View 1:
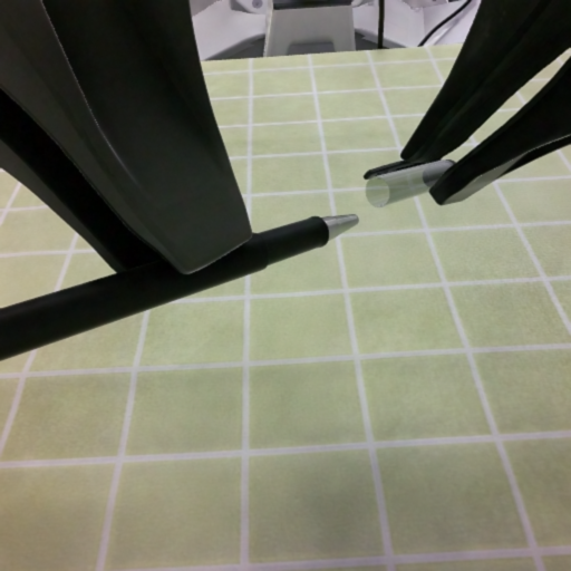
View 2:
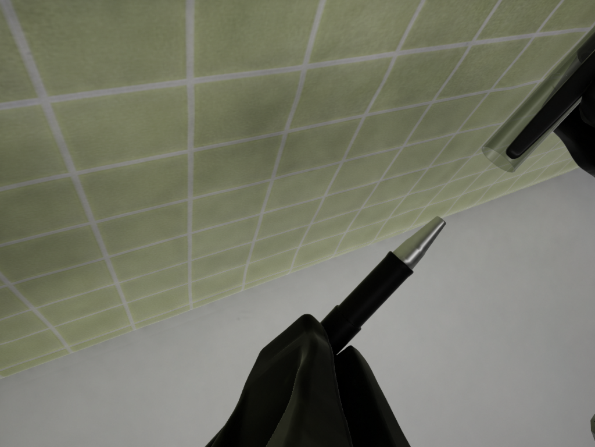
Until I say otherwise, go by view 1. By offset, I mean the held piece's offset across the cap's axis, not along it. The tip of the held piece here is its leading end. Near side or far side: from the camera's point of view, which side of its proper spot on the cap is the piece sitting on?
Near side
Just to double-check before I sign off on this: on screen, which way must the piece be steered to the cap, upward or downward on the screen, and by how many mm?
Upward, 5.8 mm
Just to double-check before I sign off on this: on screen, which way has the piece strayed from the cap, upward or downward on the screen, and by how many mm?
Downward, 5.8 mm
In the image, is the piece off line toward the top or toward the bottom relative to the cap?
Toward the bottom
